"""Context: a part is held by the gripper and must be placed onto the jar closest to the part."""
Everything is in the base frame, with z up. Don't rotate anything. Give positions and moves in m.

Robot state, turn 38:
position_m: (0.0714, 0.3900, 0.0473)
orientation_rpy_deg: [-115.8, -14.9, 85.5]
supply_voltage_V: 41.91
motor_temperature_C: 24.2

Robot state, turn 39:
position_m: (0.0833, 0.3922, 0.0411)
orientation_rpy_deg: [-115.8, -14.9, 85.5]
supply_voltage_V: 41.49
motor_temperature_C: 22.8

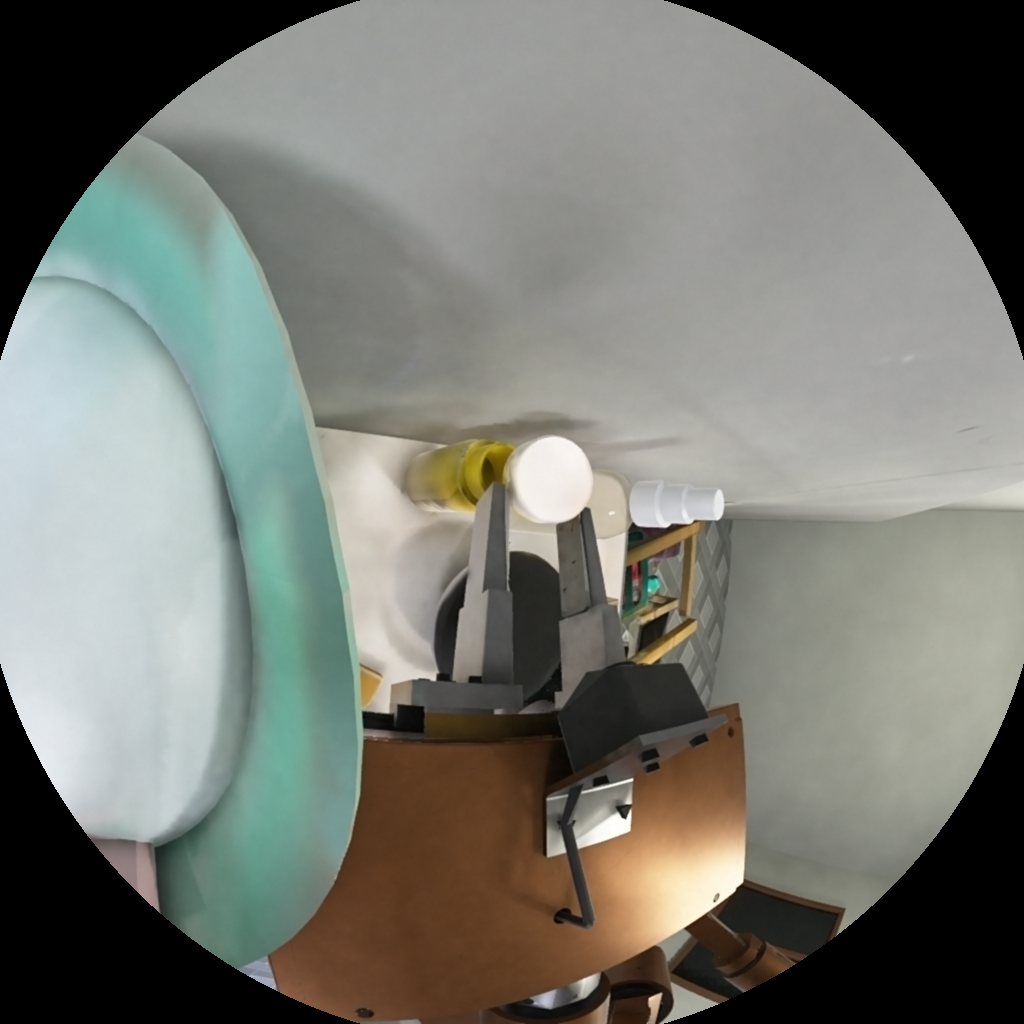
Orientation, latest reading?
[-115.8, -14.9, 85.5]
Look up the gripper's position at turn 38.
(0.0714, 0.3900, 0.0473)
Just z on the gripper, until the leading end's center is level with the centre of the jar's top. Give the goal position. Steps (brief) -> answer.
Now at (0.0833, 0.3922, 0.0411)
Move by (0.0000, 0.0000, -0.0223)
x: 0.0833 + 0.0000 = 0.0833
y: 0.3922 + 0.0000 = 0.3922
z: 0.0411 - 0.0223 = 0.0188
Final answer: (0.0833, 0.3922, 0.0188)
